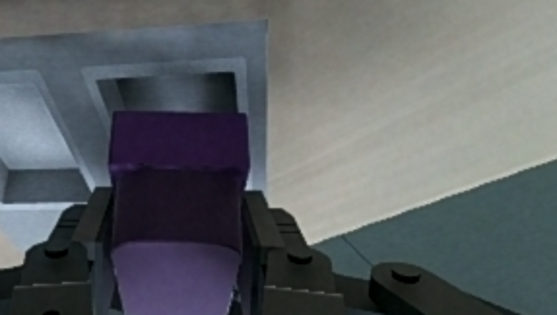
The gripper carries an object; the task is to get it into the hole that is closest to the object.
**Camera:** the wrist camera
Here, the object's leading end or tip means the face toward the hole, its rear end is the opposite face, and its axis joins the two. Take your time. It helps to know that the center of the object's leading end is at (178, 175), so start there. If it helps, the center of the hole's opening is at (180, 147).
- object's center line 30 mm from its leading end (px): (176, 281)
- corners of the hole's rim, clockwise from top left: (94, 79), (235, 71), (244, 198), (141, 200)
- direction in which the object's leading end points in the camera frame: [0.03, -0.82, 0.57]
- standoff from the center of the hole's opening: 0.81 cm
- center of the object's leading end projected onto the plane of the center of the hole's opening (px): (178, 150)
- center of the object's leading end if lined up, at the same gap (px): (179, 172)

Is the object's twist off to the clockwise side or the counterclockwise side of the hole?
clockwise

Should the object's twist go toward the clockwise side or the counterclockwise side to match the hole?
counterclockwise

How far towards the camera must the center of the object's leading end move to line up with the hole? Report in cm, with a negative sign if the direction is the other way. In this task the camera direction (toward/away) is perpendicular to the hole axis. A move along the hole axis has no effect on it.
0.16

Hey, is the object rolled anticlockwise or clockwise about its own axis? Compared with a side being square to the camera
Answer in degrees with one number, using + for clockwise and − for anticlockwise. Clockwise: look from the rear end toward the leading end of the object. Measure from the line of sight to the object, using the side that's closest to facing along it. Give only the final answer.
0
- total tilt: 1°
